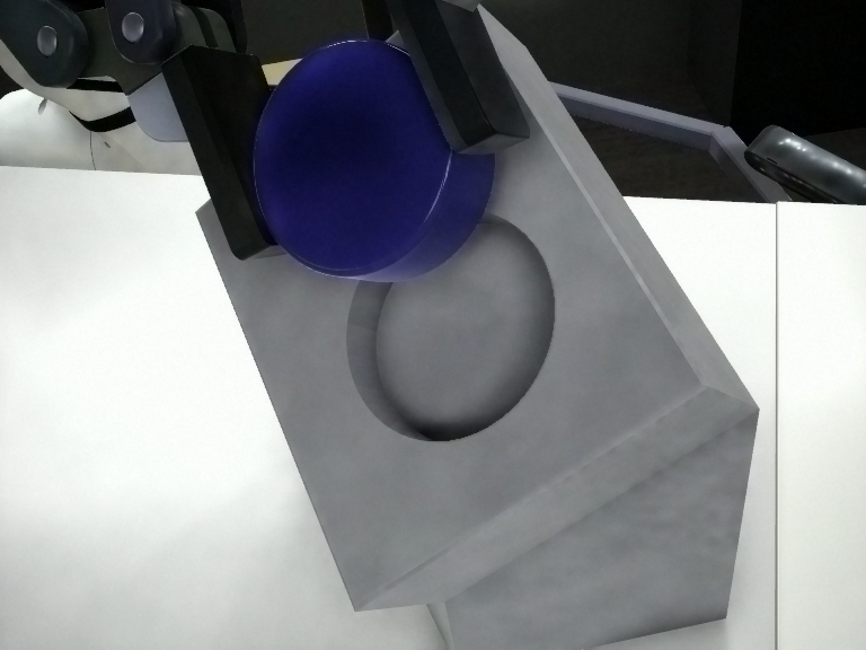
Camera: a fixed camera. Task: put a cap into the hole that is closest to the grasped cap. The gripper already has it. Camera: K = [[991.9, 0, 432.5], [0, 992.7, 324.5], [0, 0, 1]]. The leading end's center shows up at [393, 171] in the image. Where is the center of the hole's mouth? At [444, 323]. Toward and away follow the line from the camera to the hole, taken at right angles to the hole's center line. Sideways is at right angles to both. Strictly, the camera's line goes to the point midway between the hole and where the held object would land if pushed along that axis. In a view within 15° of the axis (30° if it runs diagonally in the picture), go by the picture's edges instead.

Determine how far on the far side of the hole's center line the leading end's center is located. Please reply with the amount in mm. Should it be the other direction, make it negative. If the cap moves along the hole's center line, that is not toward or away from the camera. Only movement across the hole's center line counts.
19.8
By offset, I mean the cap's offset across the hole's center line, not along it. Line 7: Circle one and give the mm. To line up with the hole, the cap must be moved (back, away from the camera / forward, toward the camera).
Forward, toward the camera, 19.8 mm
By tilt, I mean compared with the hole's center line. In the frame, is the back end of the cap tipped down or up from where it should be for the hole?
down
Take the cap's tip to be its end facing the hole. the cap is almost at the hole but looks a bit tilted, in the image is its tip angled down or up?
its tip is angled up.
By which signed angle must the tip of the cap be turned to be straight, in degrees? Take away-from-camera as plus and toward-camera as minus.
-8.3°
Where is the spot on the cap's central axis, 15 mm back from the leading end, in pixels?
[348, 160]
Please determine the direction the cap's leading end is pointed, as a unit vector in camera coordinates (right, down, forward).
[0.46, -0.02, 0.89]
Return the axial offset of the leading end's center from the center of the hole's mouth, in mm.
6.1 mm
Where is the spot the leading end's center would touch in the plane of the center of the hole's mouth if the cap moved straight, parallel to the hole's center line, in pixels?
[411, 181]
